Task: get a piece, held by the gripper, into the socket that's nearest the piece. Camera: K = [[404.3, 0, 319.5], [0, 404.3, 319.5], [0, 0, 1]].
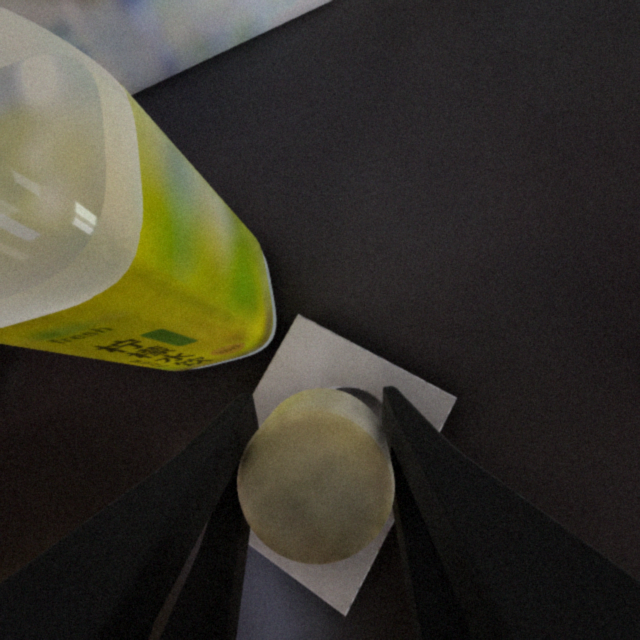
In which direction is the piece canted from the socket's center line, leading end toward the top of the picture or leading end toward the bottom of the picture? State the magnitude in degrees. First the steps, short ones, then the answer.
Leading end at (322, 453)
20 mm back along its center line: (314, 487)
If it were straight, that would be at (304, 462)
The difference has a component of 24.3 px toward the bottom of the picture
At about 5.02 px/mm, that's 24.3 / 5.02 = 4.8 mm
Its back end leans asin(4.8 / 20) = 14° that way, so its leading end points toward the top of the picture
Answer: up, 14°
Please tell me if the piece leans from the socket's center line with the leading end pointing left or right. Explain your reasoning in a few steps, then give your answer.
Leading end at (322, 453)
20 mm back along its center line: (314, 487)
If it were straight, that would be at (304, 462)
The difference has a component of 9.7 px right
At about 4.63 px/mm, that's 9.7 / 4.63 = 2.1 mm
Its back end leans asin(2.1 / 20) = 6° that way, so its leading end points left
Answer: left
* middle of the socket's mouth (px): (341, 441)
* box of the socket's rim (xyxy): [288, 385, 397, 500]
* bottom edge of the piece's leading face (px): (323, 518)
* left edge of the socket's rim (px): (288, 440)
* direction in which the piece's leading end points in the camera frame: [0.09, -0.03, 1.00]
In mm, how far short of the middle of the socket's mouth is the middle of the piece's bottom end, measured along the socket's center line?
Unclear when looking along the axis: about 29 to 45 mm. A side view would help.
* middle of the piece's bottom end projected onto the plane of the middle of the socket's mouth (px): (342, 442)
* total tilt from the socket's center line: 15°
